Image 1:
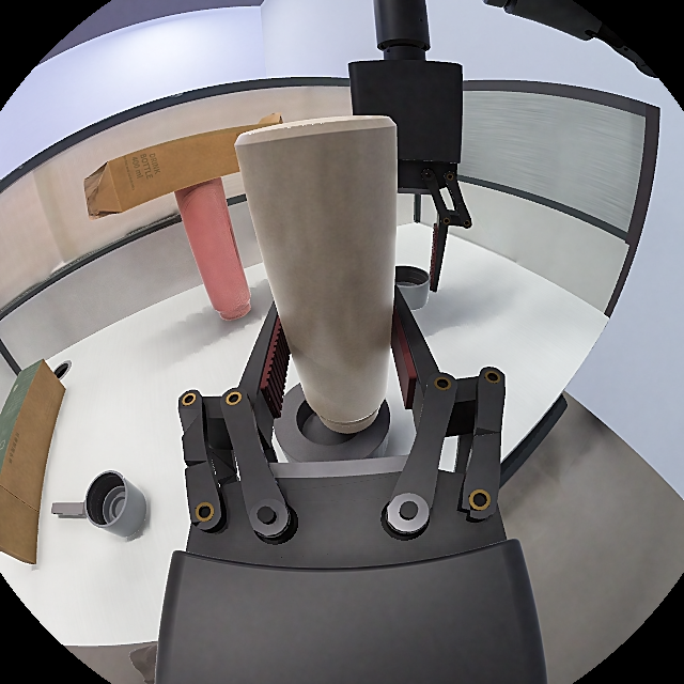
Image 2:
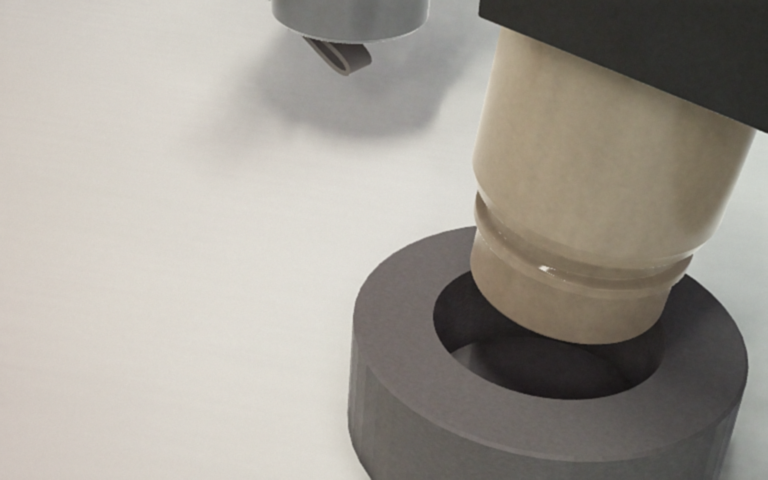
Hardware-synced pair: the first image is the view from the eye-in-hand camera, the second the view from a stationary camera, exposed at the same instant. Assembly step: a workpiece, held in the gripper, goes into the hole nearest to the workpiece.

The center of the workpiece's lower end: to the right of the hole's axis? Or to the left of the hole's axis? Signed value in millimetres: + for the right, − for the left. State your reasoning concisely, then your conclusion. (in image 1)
Bottom at (348, 405), hole at (330, 415)
Gap along the axis ≈ 4.1 mm
Pushed straight in, it lands at (348, 408)
Its miss has a component of 18.2 px to the right
Scale that way ≈ 1.3 px/mm
Offset = 18.2 / 1.3 = 14.0 mm
Final answer: +14.0
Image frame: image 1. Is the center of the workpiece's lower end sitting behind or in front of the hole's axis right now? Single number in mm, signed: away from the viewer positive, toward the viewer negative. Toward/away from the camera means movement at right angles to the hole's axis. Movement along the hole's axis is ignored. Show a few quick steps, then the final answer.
Image 1: bottom at (348, 405), hole at (330, 415)
Image 2: bottom at (566, 277), hole at (549, 324)
Let g be the gap along the axis, d the offset away from image 1's camera, and s the offset to the right in image 1
s ≈ 14.0 mm
In image 1 it looks 4.8 mm out along the axis: 0.58 g + 0.81 d - 0.04 s = 4.8
In image 2 it looks 2.3 mm across the axis (right is positive): -0.91 d + 0.41 s = 2.3
Solving: g = 4.0 mm, d = 3.8 mm
Final answer: +3.8
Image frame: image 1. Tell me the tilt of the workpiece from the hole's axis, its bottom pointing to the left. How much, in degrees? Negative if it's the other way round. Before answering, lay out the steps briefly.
Bottom at (348, 405)
50 mm back along its center line: (343, 365)
If it were straight, that would be at (343, 358)
The difference has a component of 1.7 px to the left
At about 1.59 px/mm, that's 1.7 / 1.59 = 1.1 mm
Its back end leans asin(1.1 / 50) = 1° that way, so its bottom points to the right
Final answer: -1
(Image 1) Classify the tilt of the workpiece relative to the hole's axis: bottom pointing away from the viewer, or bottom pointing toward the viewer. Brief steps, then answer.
Bottom at (348, 405)
50 mm back along its center line: (343, 365)
If it were straight, that would be at (343, 358)
The difference has a component of 6.6 px toward the viewer
At about 1.1 px/mm, that's 6.6 / 1.1 = 6.0 mm
Its back end leans asin(6.0 / 50) = 7° that way, so its bottom points away from the viewer
Final answer: away
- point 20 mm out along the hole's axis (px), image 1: (328, 399)
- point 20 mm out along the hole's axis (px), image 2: (561, 251)
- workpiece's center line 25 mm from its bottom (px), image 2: (592, 192)
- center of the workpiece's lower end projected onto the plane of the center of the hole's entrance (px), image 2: (564, 292)
